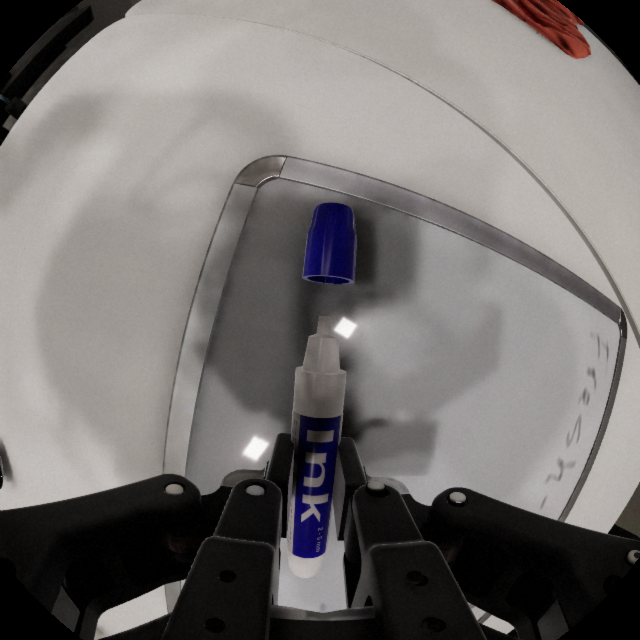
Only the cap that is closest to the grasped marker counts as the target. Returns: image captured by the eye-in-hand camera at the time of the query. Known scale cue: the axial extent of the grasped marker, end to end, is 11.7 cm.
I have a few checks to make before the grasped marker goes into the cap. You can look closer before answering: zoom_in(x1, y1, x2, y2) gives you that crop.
zoom_in(240, 200, 460, 420)
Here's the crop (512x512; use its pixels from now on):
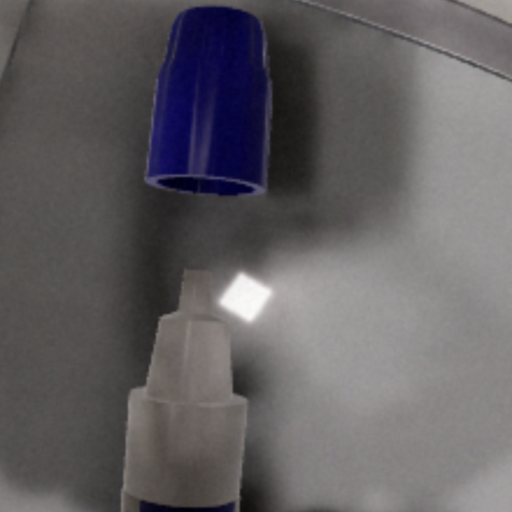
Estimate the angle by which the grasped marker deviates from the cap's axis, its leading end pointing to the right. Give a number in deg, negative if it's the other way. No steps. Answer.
-1
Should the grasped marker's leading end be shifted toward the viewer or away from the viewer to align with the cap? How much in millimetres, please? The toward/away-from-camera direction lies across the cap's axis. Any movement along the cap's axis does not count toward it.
Can't tell exactly from this view: somewhere between 1.0 mm toward and 9.0 mm away. A closer look or another angle would help.
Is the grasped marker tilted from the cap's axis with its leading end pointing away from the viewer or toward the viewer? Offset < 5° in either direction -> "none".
none
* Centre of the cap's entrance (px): (205, 186)
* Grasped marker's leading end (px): (198, 270)
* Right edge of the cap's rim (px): (255, 190)
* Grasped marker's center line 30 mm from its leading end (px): (182, 470)
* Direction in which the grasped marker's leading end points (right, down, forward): [0.08, -1.00, 0.03]
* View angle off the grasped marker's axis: 87°
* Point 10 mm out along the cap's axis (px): (199, 251)
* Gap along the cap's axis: 12.9 mm
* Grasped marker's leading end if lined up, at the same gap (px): (198, 271)
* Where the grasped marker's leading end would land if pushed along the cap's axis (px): (205, 183)
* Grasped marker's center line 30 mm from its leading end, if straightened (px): (180, 469)
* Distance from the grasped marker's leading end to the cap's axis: 2.3 mm
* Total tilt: 1°
